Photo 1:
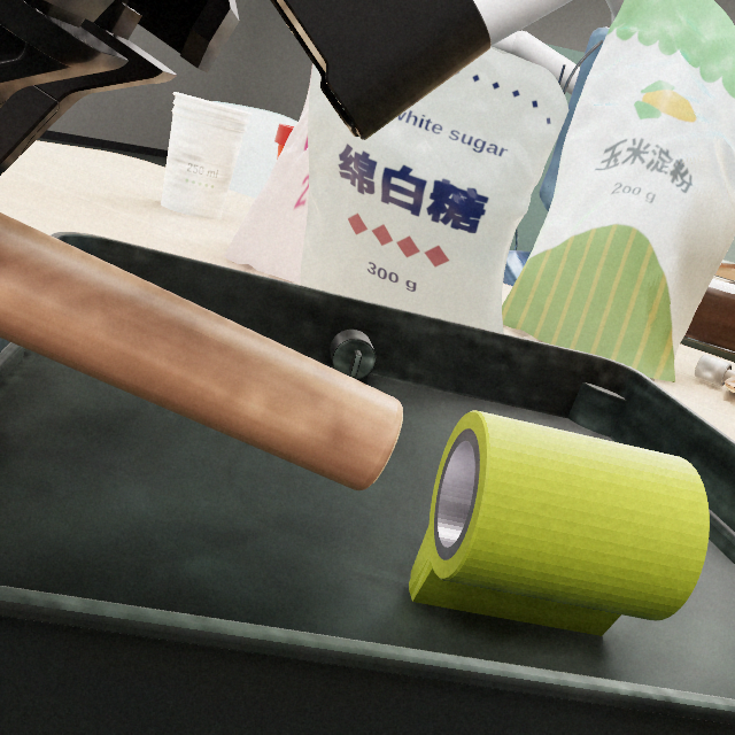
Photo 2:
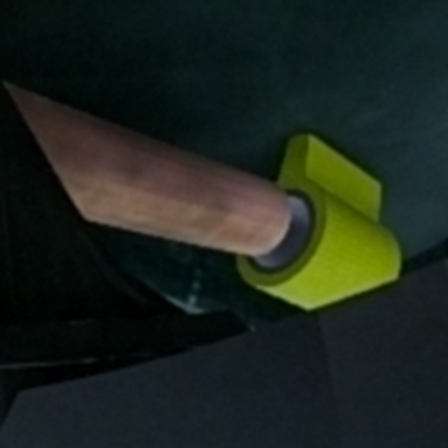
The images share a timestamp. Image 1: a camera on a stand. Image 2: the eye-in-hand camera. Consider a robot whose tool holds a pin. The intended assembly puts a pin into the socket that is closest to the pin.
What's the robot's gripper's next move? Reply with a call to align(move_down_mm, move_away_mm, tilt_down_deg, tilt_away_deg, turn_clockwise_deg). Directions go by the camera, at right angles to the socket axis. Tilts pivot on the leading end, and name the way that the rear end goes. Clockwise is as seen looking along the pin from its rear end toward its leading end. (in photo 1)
align(7.1, -4.4, 12, 3, 0)
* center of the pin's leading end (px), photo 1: [383, 447]
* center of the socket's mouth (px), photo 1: [455, 493]
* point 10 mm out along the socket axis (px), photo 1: [415, 485]
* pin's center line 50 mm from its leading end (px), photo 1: [190, 360]
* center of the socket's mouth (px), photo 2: [279, 231]
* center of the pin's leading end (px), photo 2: [262, 218]
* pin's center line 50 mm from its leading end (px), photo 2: [158, 189]
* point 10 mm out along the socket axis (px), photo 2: [262, 222]
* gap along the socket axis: 19 mm
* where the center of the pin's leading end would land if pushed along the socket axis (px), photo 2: [295, 236]
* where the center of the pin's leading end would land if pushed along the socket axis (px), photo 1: [456, 463]

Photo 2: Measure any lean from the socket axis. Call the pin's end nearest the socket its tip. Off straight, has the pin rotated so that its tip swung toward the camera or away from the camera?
Away from the camera

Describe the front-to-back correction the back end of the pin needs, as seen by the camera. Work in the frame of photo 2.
Leaning away from the camera
